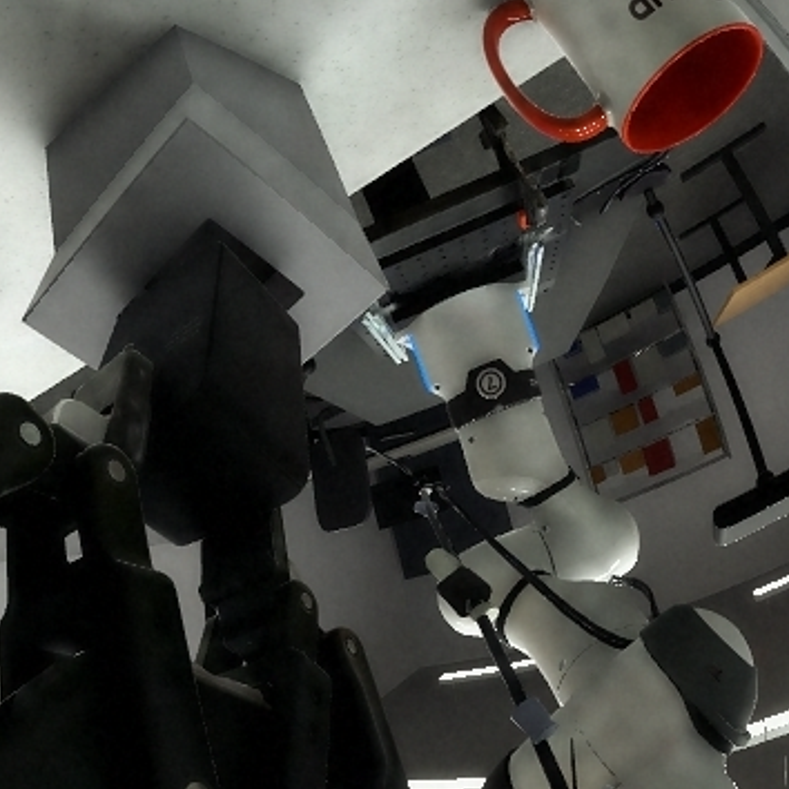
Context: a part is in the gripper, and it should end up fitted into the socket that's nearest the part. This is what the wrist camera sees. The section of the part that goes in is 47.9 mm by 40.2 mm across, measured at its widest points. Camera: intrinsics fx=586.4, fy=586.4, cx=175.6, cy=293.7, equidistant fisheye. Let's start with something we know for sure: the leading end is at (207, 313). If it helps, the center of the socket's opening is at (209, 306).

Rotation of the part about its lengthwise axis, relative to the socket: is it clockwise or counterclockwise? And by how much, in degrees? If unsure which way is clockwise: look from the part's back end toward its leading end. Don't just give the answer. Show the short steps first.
Across its leading end, its midline runs from (167, 273) to (244, 351)
Matched to the socket, that would run from (161, 279) to (251, 346)
So it's rolled about 9° clockwise
Answer: clockwise, 9°
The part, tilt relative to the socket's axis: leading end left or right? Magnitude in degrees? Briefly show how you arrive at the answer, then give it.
Leading end at (207, 313)
50 mm back along its center line: (193, 415)
If it were straight, that would be at (204, 416)
The difference has a component of 10.5 px left
At about 3.69 px/mm, that's 10.5 / 3.69 = 2.8 mm
Its back end leans asin(2.8 / 50) = 3° that way, so its leading end points right
Answer: right, 3°
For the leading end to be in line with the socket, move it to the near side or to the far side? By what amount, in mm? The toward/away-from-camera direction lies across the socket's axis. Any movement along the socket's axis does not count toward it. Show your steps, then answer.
Leading end at (207, 313), socket at (209, 306)
Gap along the axis ≈ 4.6 mm
Pushed straight in, it lands at (208, 306)
Its miss has a component of 0.4 px to the far side
Scale that way ≈ 2.43 px/mm
Offset = 0.4 / 2.43 = 0.2 mm
Answer: near side, 0.2 mm
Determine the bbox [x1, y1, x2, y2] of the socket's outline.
[114, 216, 306, 381]
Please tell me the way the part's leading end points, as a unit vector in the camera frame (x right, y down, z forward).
[0.12, -0.52, 0.84]
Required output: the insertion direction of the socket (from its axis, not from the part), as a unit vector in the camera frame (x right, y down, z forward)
[0.06, -0.52, 0.85]
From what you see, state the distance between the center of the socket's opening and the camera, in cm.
20.3 cm
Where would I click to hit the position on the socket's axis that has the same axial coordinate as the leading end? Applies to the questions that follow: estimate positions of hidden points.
(208, 313)
